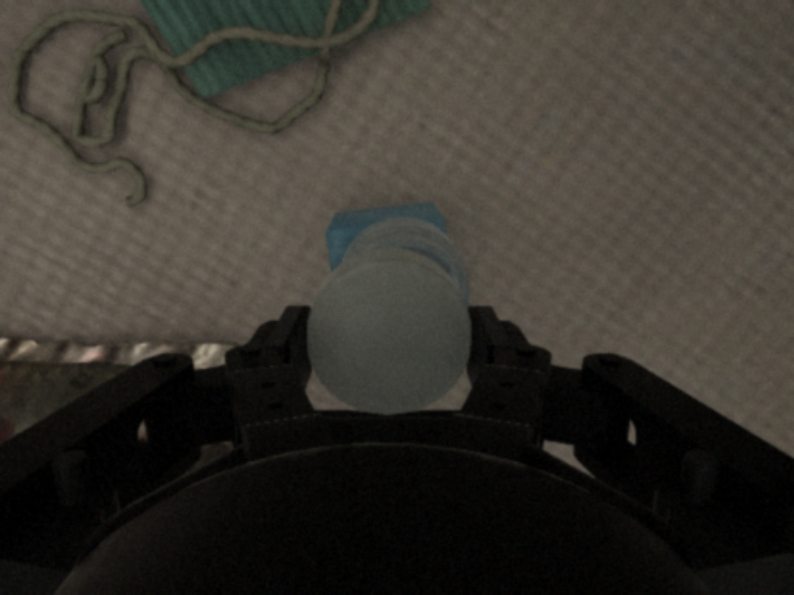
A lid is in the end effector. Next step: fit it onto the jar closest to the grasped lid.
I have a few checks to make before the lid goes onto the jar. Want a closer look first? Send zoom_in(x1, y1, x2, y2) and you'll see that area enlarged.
zoom_in(220, 170, 540, 490)
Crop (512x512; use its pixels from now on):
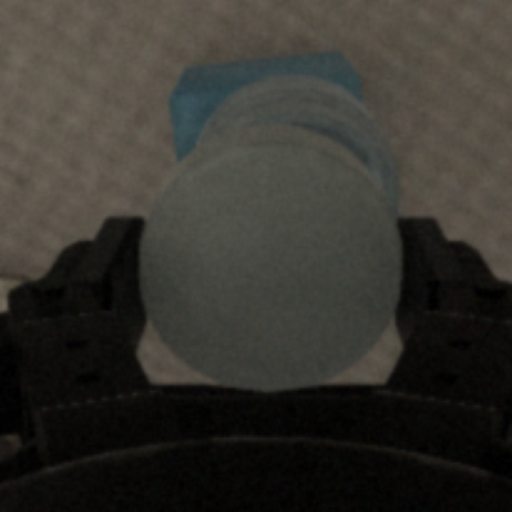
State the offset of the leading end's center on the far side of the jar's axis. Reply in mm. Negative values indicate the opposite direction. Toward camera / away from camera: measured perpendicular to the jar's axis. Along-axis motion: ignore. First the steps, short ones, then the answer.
Leading end at [270, 242], jar at [296, 214]
Gap along the axis ≈ 12.3 mm
Pushed straight on, it lands at [270, 224]
Its miss has a component of 8.1 px away from the camera
Scale that way ≈ 4.35 px/mm
Offset = 8.1 / 4.35 = 1.9 mm
Answer: 1.9
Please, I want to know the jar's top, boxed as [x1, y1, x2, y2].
[193, 114, 397, 308]
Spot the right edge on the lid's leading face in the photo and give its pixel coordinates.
[392, 233]
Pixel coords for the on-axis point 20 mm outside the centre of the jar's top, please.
[299, 244]
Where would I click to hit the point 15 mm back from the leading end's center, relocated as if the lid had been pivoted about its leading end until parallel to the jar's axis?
[271, 267]
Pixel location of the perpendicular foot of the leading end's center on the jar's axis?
[298, 231]
